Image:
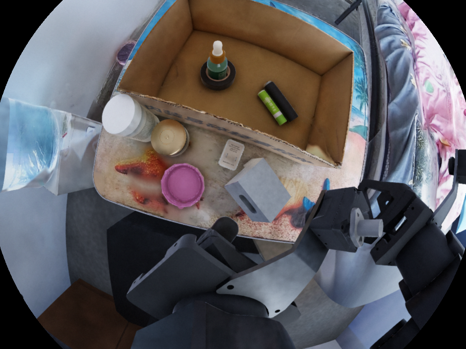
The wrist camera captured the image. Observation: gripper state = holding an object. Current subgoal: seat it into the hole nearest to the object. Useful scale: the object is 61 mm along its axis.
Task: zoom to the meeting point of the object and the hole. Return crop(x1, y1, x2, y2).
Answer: crop(180, 160, 280, 260)
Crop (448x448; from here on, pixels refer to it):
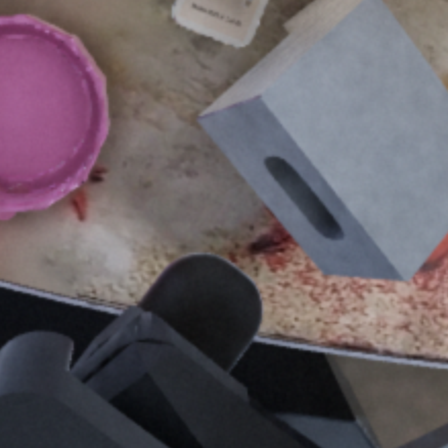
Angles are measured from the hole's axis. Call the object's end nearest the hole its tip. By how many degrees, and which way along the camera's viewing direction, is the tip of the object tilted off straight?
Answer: 6° toward the camera
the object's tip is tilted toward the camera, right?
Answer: yes
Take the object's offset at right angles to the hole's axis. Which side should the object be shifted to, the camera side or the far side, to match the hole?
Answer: The far side, 7.0 mm.
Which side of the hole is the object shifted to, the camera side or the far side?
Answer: The camera side, 7.0 mm.
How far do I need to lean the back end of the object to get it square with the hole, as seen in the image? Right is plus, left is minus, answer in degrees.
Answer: -8°
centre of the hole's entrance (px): (304, 199)
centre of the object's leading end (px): (236, 268)
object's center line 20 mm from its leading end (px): (189, 331)
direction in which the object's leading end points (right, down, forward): [0.58, -0.73, 0.37]
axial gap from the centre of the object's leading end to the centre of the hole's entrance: 29.6 mm
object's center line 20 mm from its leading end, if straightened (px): (181, 323)
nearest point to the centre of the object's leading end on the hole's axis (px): (231, 273)
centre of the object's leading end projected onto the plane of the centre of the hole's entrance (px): (311, 191)
